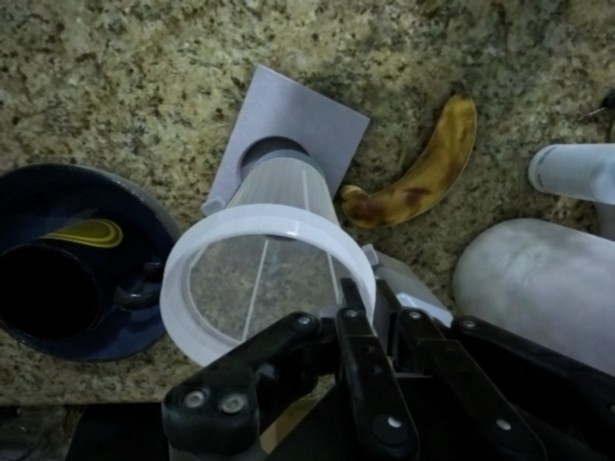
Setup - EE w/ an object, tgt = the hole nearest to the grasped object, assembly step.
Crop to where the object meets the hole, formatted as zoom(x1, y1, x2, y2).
zoom(100, 80, 390, 370)
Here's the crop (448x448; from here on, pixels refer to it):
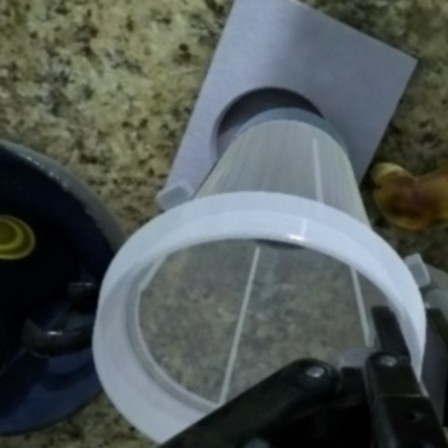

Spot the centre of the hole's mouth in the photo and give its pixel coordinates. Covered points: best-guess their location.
[272, 151]

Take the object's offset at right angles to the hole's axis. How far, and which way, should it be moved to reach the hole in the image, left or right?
10.2 mm left

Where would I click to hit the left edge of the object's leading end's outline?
[227, 166]

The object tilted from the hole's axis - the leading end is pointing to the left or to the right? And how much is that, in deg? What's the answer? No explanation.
right, 2°

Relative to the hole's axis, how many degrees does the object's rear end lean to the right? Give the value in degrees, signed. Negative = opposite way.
-2

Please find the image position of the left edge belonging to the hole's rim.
[209, 151]

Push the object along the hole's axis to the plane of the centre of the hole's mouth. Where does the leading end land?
[289, 163]

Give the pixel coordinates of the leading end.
[288, 167]

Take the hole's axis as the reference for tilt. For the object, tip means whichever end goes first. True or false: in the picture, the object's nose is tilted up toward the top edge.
True

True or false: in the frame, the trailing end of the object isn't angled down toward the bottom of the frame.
False

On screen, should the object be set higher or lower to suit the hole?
higher

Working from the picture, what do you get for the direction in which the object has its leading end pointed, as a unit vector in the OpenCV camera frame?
[0.00, -0.50, 0.87]

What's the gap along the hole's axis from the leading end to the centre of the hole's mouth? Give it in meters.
Hard to tell from nearly end-on: roughly 0.0060 to 0.0370 m. A side view would help.

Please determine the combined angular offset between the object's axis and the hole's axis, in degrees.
16°
